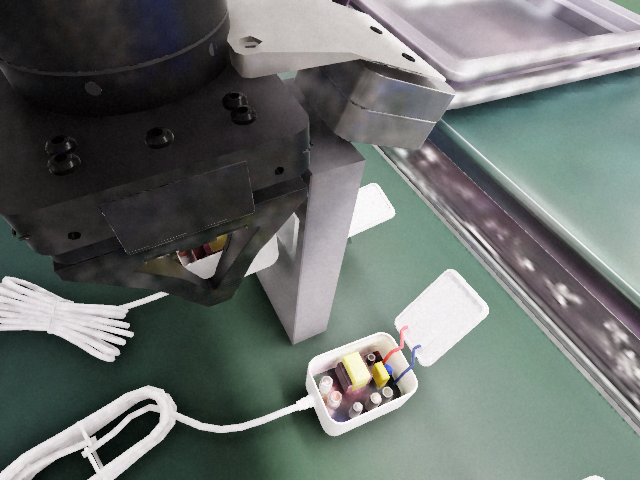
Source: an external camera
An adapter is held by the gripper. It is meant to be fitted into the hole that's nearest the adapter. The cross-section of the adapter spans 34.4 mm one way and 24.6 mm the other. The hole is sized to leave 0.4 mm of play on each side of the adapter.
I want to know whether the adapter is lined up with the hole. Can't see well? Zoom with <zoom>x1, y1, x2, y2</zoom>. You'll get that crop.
<zoom>110, 90, 320, 300</zoom>
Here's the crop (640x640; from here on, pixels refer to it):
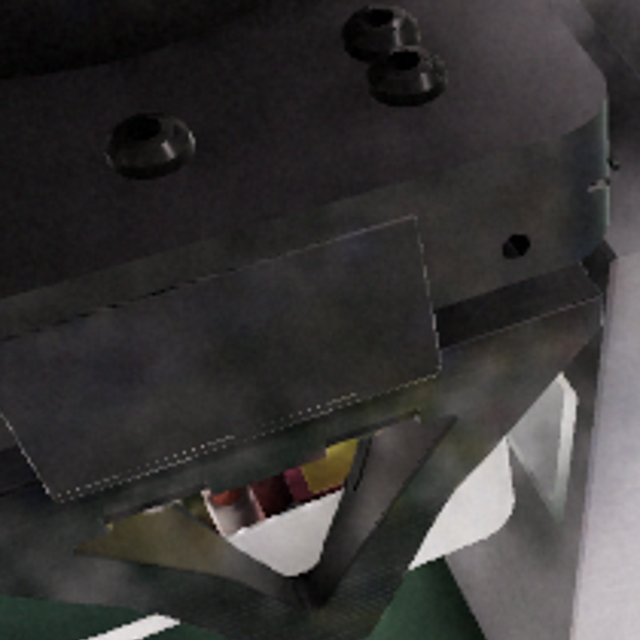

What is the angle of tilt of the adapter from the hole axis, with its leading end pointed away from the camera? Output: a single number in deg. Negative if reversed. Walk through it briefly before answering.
If it were straight, the adapter would be seen about 74° from end-on
It's seen about 81° from end-on
Its tail end leans 81 - 74 = 7° away from the camera, so its leading end points towards the camera
=> -7

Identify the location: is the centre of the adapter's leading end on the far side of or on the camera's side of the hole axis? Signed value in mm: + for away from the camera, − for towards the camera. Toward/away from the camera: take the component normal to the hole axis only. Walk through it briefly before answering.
Leading end at [480, 396], hole at [507, 369]
Gap along the axis ≈ 3.0 mm
Pushed straight in, it lands at [499, 390]
Its miss has a component of 13.9 px away from the camera
Scale that way ≈ 1.97 px/mm
Offset = 13.9 / 1.97 = 7.1 mm
=> 7.1

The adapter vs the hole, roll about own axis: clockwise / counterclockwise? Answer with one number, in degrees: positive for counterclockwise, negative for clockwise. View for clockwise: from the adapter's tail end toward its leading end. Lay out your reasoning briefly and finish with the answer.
Across its leading end, its midline runs from [446, 334] to [518, 464]
Matched to the hole, that would run from [446, 333] to [518, 464]
So it's rolled about 0°
=> 0

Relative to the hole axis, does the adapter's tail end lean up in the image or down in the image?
down

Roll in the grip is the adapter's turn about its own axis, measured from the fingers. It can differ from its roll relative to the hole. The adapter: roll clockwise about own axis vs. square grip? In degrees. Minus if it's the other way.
0
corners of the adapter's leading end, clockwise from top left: [434, 278], [508, 411], [526, 511], [457, 383]
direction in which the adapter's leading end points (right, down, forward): [0.90, -0.37, 0.25]
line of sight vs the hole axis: 73 degrees
